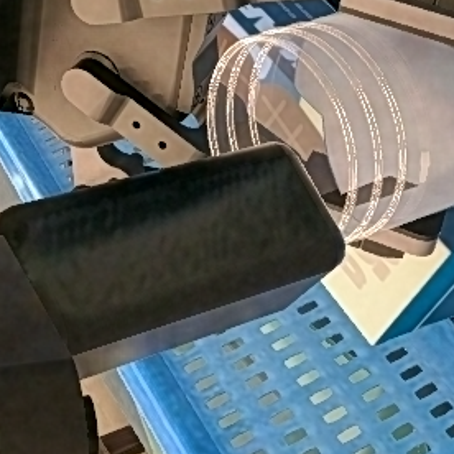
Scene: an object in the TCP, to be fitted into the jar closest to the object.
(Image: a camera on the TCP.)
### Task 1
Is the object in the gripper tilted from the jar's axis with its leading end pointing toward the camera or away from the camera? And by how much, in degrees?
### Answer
0°
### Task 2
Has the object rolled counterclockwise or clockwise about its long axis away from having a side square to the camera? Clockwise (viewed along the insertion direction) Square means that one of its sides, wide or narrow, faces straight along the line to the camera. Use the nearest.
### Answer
counterclockwise
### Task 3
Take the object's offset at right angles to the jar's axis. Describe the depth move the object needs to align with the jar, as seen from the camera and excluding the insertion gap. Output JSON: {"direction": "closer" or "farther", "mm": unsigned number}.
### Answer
{"direction": "farther", "mm": 1.1}
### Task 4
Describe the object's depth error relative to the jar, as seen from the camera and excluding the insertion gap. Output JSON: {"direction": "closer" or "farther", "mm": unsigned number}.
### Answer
{"direction": "closer", "mm": 1.1}
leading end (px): (291, 222)
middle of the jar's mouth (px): (272, 145)
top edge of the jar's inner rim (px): (240, 46)
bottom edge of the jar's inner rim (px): (305, 248)
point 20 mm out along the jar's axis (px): (201, 163)
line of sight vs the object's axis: 54°
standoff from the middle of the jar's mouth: 2.3 mm
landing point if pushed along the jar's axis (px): (299, 220)
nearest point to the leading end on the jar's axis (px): (264, 147)
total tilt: 0°
